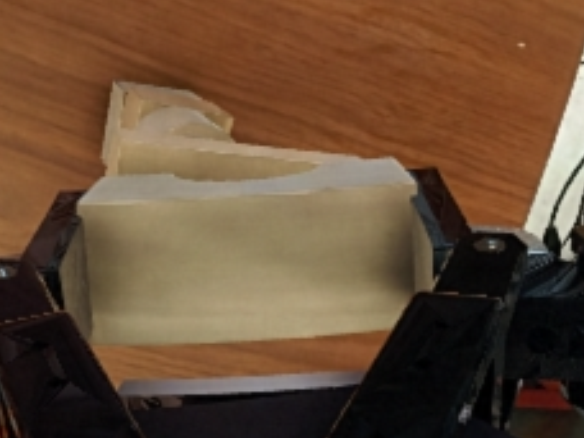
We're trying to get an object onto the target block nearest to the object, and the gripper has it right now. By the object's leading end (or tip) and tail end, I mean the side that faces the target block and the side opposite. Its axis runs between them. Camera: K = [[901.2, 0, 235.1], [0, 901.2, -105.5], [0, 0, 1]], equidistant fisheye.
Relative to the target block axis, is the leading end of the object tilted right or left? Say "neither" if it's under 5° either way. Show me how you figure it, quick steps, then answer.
Leading end at (251, 233)
20 mm back along its center line: (251, 258)
If it were straight, that would be at (280, 263)
The difference has a component of 28.2 px left
At about 5.15 px/mm, that's 28.2 / 5.15 = 5.5 mm
Its tail end leans asin(5.5 / 20) = 16° that way, so its leading end points right
Answer: Right
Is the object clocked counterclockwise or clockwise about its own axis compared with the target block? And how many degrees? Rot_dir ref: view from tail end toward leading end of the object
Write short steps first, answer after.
Across its leading end, its midline runs from (106, 239) to (397, 221)
Matched to the target block, that would run from (107, 208) to (395, 252)
So it's rolled about 13° counterclockwise
Answer: Counterclockwise, 13°
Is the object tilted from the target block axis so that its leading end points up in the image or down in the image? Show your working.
Leading end at (251, 233)
20 mm back along its center line: (251, 258)
If it were straight, that would be at (280, 263)
The difference has a component of 6.8 px up in the image
At about 4.9 px/mm, that's 6.8 / 4.9 = 1.4 mm
Its tail end leans asin(1.4 / 20) = 4° that way, so its leading end points down in the image
Answer: Down
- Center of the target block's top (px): (245, 217)
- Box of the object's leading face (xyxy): [101, 156, 400, 301]
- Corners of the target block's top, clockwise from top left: (119, 137), (381, 166), (358, 284), (100, 265)
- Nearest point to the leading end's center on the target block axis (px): (259, 232)
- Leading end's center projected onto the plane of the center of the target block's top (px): (237, 218)
